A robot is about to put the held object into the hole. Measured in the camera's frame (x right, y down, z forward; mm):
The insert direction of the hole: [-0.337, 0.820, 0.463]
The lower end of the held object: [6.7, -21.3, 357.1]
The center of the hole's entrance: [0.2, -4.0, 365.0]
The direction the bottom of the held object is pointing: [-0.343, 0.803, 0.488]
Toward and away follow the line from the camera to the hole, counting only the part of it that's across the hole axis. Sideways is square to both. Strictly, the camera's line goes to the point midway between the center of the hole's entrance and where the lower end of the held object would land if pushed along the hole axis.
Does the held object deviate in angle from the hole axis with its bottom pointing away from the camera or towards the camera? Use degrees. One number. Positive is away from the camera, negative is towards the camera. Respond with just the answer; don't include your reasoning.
2

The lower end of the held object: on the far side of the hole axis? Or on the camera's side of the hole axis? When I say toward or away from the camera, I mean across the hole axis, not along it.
Far side

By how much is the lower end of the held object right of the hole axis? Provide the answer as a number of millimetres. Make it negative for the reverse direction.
-0.5

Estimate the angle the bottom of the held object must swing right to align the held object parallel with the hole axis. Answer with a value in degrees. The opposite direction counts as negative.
1
